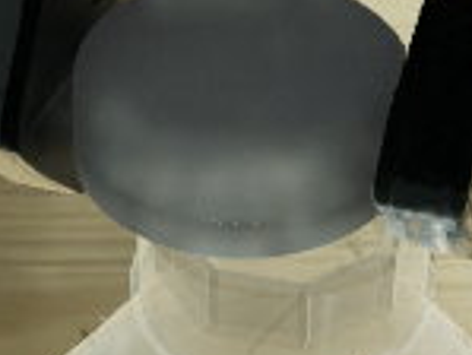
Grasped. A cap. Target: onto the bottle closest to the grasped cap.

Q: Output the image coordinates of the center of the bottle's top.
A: [285, 204]
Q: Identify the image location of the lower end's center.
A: [243, 151]
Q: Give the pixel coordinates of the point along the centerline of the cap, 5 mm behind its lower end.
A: [244, 100]
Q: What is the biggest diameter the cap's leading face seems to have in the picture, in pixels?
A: 334 px
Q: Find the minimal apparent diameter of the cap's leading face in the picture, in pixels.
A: 206 px
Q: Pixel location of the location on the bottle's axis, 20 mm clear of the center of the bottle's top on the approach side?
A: [290, 1]
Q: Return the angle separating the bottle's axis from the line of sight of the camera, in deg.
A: 49 degrees
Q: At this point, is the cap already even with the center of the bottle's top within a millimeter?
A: no
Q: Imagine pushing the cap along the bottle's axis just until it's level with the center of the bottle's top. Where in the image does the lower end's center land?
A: [242, 202]
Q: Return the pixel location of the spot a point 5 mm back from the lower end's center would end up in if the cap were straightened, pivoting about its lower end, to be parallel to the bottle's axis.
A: [243, 101]
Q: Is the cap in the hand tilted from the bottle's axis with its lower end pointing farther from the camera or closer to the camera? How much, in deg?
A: closer, 2 degrees
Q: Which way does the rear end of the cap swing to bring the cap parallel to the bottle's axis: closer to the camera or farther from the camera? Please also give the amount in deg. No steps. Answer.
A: closer, 2 degrees
